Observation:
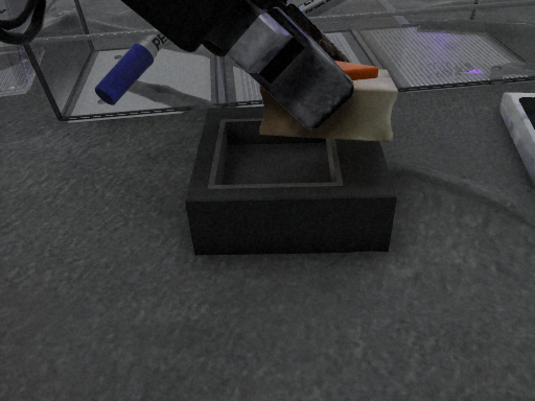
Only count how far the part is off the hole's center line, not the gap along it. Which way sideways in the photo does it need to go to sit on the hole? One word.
left
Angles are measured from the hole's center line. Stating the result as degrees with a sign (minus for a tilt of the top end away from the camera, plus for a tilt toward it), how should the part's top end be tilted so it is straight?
+16°
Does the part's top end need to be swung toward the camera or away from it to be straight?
The top end needs to be swung toward the camera.
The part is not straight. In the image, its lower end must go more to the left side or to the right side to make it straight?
right
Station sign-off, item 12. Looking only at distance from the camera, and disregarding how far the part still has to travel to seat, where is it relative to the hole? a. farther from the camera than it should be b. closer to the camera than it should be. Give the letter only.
b
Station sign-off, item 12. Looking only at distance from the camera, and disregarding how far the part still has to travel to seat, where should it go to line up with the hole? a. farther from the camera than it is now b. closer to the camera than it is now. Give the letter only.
a
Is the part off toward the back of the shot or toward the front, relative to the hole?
Toward the front
